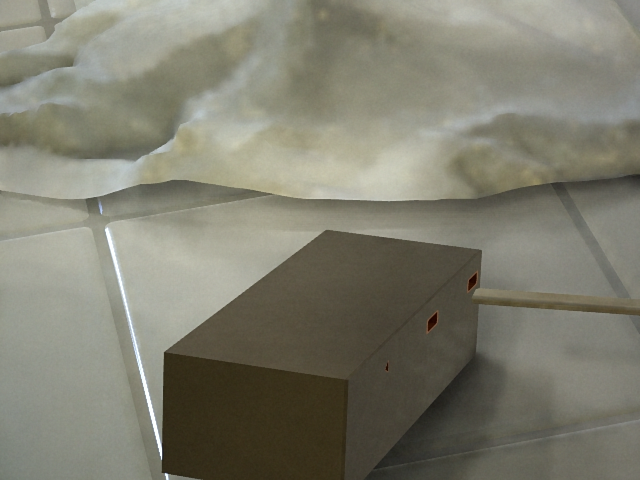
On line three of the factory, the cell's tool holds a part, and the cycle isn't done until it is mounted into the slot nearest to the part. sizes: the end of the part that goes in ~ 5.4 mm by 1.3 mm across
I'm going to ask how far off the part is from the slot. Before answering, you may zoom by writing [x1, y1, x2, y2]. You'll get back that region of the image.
[350, 150, 630, 430]
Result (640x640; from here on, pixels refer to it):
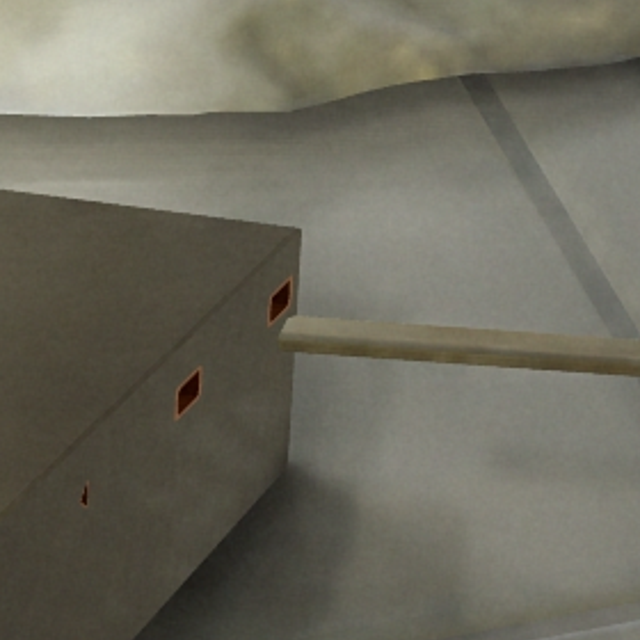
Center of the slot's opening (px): [188, 392]
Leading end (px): [283, 333]
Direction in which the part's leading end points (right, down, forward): [-0.96, -0.06, 0.28]
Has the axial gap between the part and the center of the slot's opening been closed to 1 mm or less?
No
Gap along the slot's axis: 0.0096 m
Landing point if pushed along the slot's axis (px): [177, 318]
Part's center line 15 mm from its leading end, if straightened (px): [452, 356]
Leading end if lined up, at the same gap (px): [293, 407]
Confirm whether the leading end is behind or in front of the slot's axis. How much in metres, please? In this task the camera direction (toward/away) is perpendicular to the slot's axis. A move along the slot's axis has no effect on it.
In front, 0.0073 m
